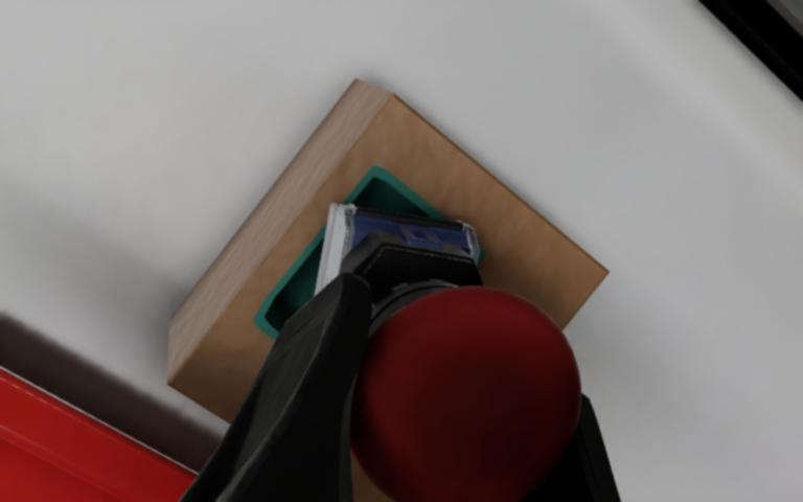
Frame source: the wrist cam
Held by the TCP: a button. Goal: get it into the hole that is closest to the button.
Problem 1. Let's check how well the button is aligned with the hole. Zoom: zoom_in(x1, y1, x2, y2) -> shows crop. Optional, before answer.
zoom_in(140, 80, 530, 470)
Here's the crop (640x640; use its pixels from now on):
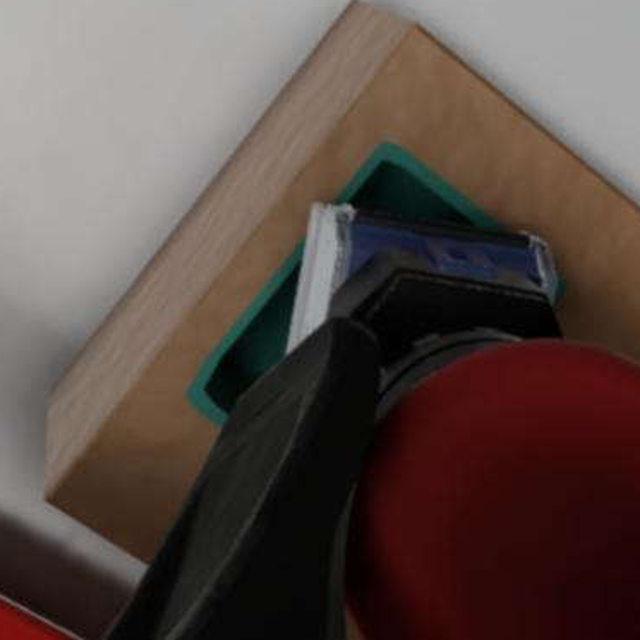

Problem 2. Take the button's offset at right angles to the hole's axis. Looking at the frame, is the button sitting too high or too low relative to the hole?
Too high

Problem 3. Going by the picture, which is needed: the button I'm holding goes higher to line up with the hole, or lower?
lower

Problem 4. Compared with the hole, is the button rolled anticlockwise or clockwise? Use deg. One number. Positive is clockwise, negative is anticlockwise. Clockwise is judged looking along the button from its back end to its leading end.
-28.2

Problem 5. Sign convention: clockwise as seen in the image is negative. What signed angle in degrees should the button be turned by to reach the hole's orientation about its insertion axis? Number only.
-28.2

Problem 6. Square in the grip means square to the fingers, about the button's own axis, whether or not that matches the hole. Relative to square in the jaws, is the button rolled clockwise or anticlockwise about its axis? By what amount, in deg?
anticlockwise, 21.6°

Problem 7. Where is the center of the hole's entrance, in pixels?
(379, 338)

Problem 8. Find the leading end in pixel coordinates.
(391, 333)

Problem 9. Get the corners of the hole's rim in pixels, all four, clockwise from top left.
(383, 151), (556, 287), (375, 515), (195, 392)

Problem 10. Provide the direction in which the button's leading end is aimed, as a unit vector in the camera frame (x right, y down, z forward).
[-0.22, -0.24, 0.95]

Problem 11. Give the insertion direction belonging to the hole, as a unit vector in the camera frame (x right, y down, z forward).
[-0.22, -0.24, 0.95]

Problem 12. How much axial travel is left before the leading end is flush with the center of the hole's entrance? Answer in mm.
3 mm

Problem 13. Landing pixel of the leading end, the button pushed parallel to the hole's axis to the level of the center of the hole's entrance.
(387, 328)
